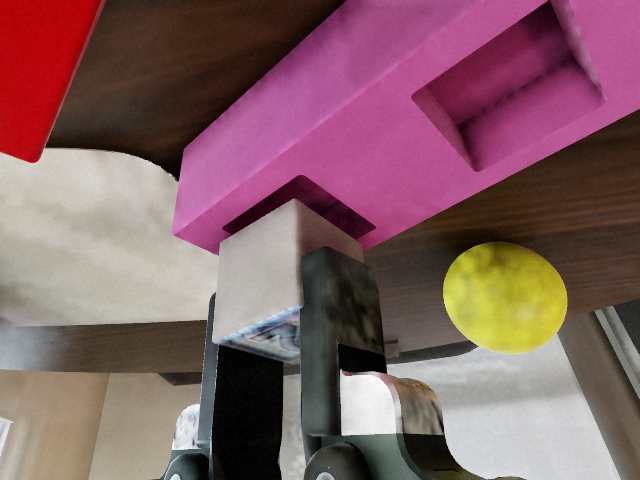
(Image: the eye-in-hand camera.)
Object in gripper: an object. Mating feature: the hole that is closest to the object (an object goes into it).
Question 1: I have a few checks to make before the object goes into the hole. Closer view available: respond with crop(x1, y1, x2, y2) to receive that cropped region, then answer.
crop(130, 110, 400, 380)
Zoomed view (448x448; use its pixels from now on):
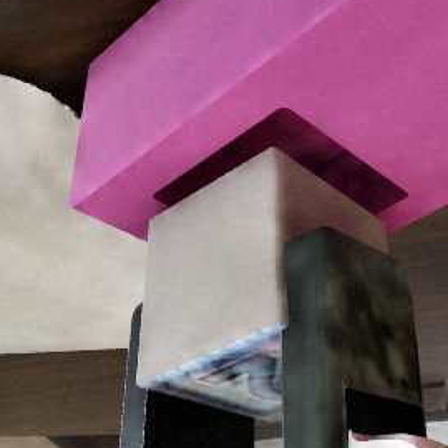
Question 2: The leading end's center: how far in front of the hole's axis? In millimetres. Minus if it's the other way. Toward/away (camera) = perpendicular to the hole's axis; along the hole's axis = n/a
-5.2
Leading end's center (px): (269, 219)
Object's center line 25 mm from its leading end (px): (277, 361)
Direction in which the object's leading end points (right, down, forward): [-0.08, -0.82, 0.56]
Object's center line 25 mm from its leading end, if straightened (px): (276, 360)
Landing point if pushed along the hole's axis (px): (269, 215)
